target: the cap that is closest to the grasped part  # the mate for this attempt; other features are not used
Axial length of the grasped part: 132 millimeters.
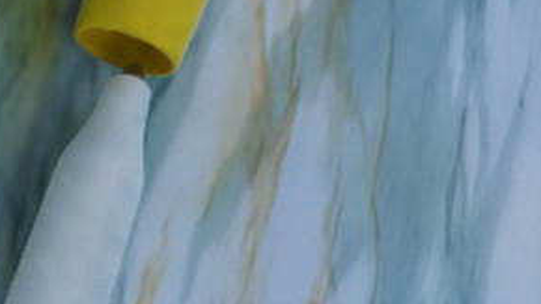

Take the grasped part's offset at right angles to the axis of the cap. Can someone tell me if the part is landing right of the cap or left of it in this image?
It's landing right of it.
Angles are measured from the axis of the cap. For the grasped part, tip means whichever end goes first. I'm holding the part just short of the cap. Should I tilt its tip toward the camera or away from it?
Toward the camera.
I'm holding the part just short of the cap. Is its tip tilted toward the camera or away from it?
Away from the camera.
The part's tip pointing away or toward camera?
away
